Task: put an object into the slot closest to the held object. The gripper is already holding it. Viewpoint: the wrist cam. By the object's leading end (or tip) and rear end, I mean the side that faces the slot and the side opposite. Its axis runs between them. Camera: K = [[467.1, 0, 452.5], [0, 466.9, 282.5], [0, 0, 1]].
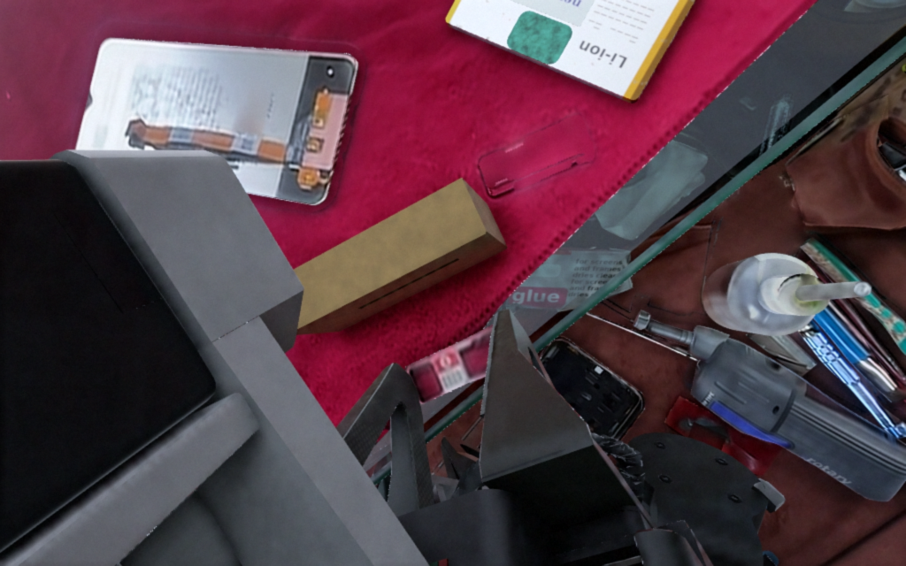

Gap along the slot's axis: 27 mm
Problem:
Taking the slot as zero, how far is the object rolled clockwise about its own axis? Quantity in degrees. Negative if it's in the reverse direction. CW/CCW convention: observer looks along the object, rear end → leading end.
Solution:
-4
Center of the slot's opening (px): (407, 284)
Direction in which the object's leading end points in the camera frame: [-0.41, -0.90, 0.15]
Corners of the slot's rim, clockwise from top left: (357, 308), (457, 258), (460, 259), (361, 308)
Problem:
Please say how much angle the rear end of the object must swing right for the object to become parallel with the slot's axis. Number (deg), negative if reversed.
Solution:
-1
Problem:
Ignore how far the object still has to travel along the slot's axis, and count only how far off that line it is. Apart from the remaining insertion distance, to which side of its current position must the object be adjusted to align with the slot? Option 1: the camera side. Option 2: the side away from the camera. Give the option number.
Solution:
2
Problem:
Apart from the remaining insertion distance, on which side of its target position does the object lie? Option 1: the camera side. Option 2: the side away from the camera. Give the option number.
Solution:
1
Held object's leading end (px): (453, 342)
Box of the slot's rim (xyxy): [357, 258, 460, 308]
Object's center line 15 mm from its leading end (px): (470, 381)
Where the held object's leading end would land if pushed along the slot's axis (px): (424, 273)
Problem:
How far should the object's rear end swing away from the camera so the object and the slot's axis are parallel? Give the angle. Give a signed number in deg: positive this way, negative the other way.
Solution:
-1
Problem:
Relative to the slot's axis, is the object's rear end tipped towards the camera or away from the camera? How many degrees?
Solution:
Away, 1 degree
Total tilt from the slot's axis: 1 degree
